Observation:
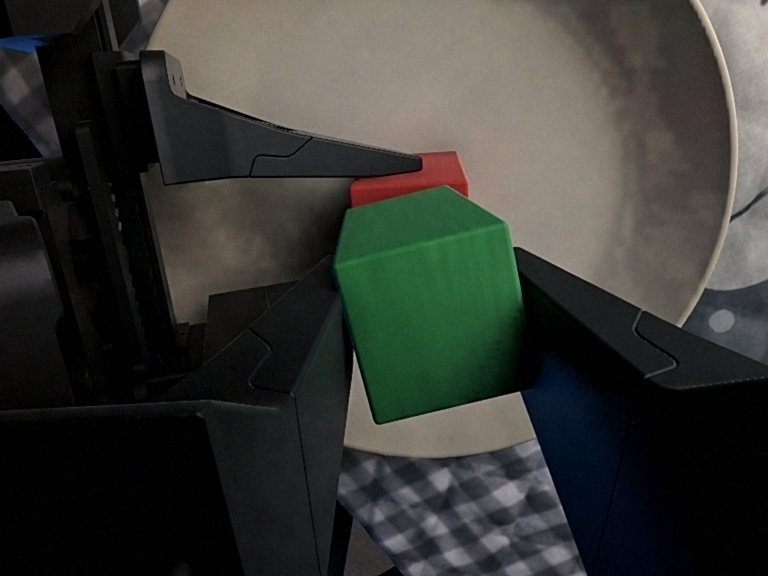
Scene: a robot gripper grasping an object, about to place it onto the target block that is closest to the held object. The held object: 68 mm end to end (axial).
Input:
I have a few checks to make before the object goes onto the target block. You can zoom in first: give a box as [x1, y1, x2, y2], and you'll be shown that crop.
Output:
[220, 180, 560, 520]
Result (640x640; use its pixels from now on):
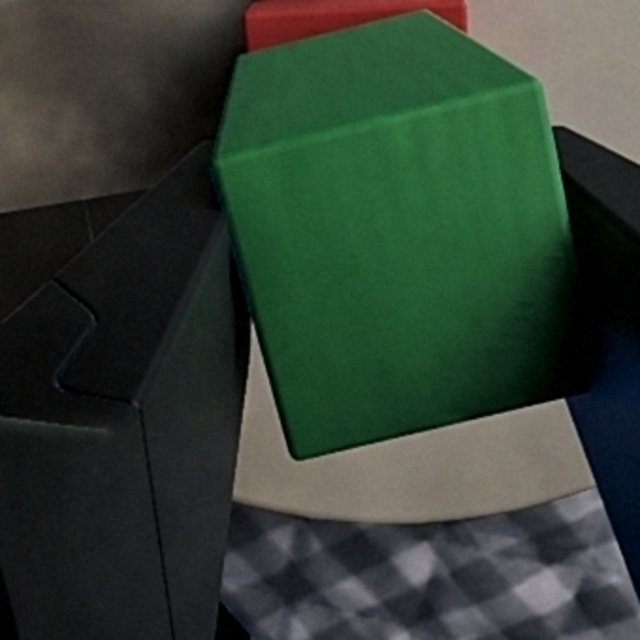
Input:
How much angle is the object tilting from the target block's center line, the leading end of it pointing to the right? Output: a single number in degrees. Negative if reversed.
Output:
-6
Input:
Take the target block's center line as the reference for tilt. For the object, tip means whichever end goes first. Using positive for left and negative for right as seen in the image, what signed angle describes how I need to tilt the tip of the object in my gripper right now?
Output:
-6°
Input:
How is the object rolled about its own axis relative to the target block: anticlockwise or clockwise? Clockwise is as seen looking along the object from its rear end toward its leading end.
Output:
anticlockwise
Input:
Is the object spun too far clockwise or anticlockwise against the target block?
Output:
anticlockwise
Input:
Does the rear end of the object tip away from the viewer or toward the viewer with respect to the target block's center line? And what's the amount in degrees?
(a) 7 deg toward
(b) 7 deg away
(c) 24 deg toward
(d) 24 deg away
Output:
a
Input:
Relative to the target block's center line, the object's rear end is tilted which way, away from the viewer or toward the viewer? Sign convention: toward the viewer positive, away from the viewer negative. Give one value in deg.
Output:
+7
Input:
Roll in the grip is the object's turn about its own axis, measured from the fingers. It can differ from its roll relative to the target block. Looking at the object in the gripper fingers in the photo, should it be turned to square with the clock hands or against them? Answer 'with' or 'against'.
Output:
with
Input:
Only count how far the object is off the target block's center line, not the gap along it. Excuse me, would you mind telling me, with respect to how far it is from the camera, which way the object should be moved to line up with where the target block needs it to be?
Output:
Nearer the camera
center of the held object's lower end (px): (354, 128)
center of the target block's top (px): (359, 117)
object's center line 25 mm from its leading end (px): (368, 167)
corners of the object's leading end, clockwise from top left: (234, 55), (428, 7), (469, 198), (283, 243)
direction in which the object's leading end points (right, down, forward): [-0.03, -0.25, 0.97]
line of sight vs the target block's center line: 17 deg
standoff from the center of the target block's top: 3.8 mm
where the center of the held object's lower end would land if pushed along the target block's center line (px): (355, 120)
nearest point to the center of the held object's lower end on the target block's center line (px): (358, 124)
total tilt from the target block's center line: 9 deg
